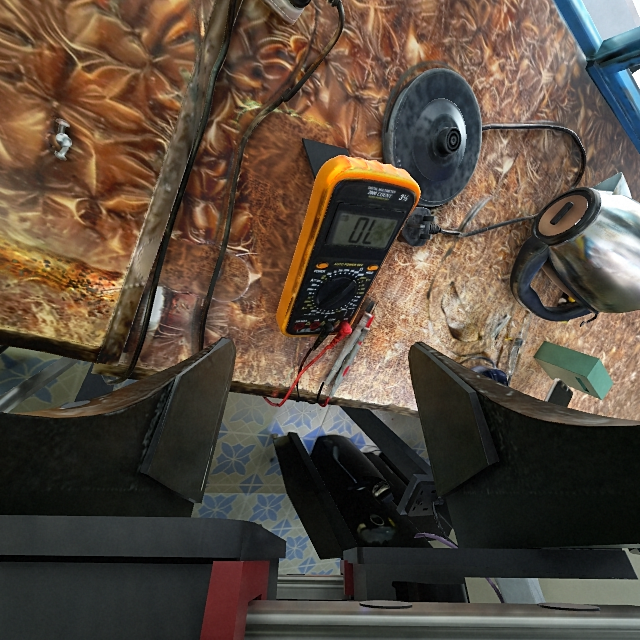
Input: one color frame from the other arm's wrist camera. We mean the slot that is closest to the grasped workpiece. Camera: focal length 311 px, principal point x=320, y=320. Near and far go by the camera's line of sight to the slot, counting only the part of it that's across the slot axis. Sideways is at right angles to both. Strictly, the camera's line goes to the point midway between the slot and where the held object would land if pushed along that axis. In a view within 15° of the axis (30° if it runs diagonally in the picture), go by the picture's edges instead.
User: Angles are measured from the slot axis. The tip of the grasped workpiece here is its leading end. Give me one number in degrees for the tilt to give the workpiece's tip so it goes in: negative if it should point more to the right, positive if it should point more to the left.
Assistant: -6°
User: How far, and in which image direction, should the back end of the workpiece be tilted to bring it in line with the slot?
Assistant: 6° to the left
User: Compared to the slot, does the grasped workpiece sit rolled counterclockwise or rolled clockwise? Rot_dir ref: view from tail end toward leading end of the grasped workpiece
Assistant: Counterclockwise
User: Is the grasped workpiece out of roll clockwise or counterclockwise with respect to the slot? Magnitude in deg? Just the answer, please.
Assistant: 6° counterclockwise
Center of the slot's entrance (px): x=582, y=384
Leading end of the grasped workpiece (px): x=565, y=384
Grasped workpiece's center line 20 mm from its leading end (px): x=560, y=393
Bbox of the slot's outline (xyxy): [575, 376, 589, 392]
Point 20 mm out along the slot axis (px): x=576, y=393
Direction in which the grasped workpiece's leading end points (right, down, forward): [0.52, -0.85, 0.11]
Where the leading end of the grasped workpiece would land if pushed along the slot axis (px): x=570, y=377
